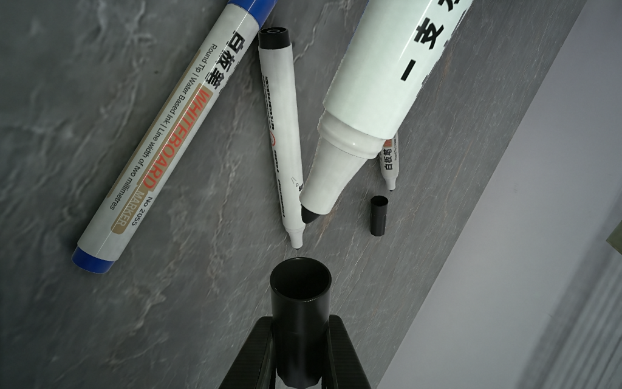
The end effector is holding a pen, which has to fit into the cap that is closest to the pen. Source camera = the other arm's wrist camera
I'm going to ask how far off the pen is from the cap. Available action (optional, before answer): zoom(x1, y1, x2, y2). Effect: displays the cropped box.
zoom(210, 70, 440, 300)
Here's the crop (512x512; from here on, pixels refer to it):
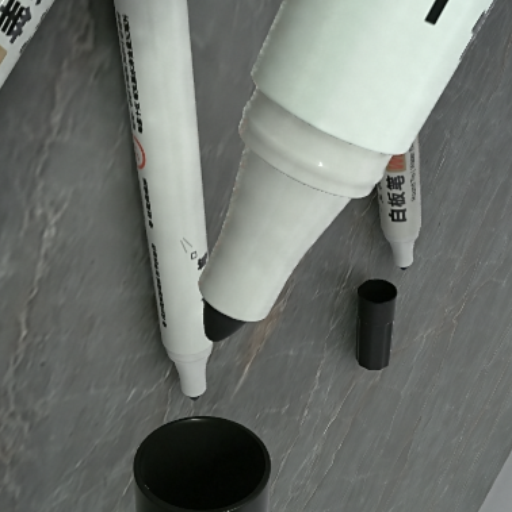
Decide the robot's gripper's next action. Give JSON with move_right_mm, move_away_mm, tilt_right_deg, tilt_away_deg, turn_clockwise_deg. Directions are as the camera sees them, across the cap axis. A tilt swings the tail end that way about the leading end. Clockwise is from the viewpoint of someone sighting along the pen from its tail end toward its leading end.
{"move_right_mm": -0.8, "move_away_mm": -0.2, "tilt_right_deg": -23, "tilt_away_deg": -1, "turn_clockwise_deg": 0}
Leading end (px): x=211, y=339
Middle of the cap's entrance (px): x=202, y=461
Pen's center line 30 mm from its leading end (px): x=368, y=35
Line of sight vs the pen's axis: 58 degrees
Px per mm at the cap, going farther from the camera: 7.1
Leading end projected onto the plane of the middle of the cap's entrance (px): x=210, y=460
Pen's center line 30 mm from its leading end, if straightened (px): x=213, y=3
